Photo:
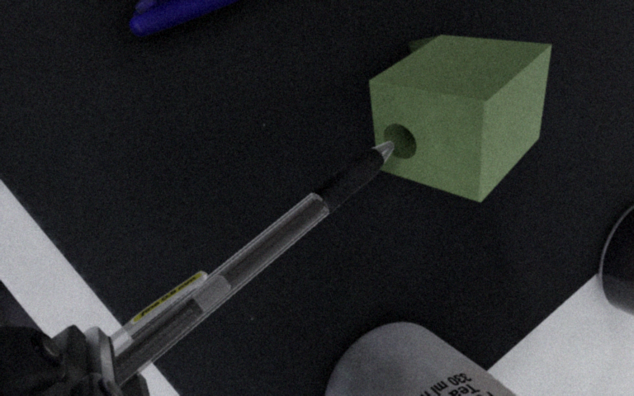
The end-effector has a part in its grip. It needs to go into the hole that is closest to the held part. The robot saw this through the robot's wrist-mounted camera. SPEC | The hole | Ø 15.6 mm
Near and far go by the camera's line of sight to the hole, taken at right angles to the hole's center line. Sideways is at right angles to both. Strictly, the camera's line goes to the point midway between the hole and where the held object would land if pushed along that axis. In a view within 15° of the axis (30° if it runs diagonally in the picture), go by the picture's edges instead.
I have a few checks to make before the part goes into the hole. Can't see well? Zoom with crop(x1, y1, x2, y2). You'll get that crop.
crop(310, 90, 430, 210)
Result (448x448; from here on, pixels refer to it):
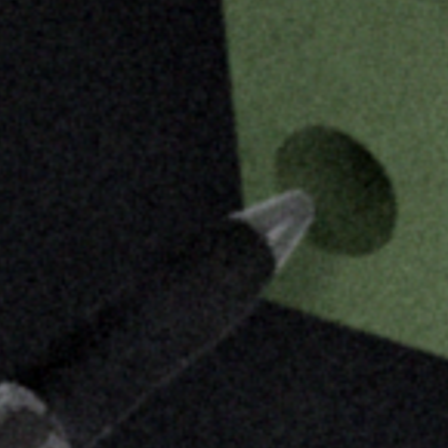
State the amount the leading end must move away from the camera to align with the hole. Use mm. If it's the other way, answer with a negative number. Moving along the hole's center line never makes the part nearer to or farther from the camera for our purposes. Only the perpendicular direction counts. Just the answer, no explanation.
-0.9
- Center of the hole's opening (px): [334, 192]
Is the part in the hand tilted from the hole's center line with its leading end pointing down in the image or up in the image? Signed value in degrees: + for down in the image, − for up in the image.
-1
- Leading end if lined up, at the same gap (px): [314, 207]
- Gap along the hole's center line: 3.6 mm
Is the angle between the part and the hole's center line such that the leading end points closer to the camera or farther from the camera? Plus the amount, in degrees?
9° closer
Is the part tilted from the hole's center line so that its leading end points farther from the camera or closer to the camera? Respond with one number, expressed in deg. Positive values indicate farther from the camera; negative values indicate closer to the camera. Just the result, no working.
-9
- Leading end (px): [303, 203]
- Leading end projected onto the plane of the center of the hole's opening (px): [322, 188]
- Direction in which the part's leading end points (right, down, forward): [0.72, -0.58, 0.39]
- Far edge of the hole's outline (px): [294, 223]
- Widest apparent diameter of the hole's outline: 146 px
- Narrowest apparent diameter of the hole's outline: 104 px
